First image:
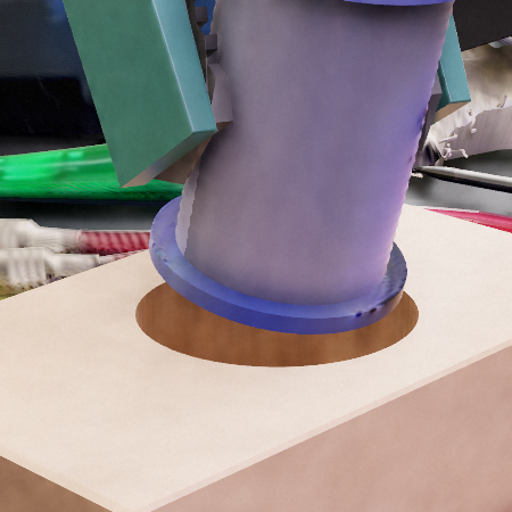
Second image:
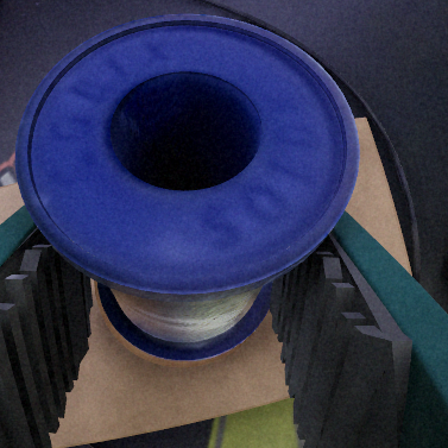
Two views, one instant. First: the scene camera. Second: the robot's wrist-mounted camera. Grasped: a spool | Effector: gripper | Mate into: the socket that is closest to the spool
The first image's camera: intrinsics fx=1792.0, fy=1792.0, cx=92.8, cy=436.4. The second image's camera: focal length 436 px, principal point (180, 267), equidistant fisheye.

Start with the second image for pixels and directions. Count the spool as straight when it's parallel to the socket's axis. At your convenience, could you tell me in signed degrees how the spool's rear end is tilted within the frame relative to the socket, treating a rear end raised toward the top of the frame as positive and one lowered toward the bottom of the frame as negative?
+14°
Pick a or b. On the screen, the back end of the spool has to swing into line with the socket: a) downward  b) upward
a
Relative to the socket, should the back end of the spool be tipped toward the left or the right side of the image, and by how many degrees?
Toward the right side, 3 degrees
